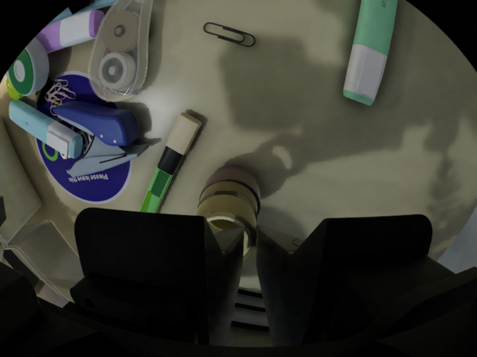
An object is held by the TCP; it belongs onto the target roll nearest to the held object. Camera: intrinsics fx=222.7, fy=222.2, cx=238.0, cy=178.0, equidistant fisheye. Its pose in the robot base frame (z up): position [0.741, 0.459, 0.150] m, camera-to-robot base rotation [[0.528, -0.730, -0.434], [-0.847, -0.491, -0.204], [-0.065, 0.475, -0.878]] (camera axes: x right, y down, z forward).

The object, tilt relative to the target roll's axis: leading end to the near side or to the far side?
far side

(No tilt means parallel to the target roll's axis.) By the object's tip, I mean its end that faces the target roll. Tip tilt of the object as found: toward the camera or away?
As found, the tip is tilted 7° away from the camera.

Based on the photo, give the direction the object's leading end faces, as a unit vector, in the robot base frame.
[-0.12, -0.03, -0.99]

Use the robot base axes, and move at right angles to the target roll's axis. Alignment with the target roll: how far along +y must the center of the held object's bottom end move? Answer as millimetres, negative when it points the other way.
-3.3

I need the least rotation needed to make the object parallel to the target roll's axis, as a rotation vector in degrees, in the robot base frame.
[2, -7, 0]

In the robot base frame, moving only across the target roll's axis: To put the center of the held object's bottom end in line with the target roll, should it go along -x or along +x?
-x

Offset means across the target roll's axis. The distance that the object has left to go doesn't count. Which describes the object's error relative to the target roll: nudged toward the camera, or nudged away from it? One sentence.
It's nudged toward the camera.

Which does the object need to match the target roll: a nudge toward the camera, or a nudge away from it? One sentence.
It needs a nudge away from the camera.

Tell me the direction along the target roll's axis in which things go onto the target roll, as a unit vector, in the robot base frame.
[0.00, 0.00, -1.00]

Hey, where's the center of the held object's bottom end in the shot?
[225, 221]

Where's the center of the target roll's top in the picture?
[226, 216]

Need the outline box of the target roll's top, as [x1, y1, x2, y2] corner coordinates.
[197, 190, 257, 238]

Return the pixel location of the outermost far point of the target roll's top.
[222, 238]

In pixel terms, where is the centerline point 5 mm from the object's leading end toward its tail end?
[224, 226]

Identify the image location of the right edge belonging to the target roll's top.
[256, 221]

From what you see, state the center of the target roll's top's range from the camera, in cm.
13.8 cm

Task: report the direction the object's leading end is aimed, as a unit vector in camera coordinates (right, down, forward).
[0.03, -0.37, 0.93]

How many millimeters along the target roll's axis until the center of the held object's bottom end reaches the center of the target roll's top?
14.5 mm

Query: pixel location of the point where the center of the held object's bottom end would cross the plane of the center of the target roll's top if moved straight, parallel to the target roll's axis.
[227, 206]
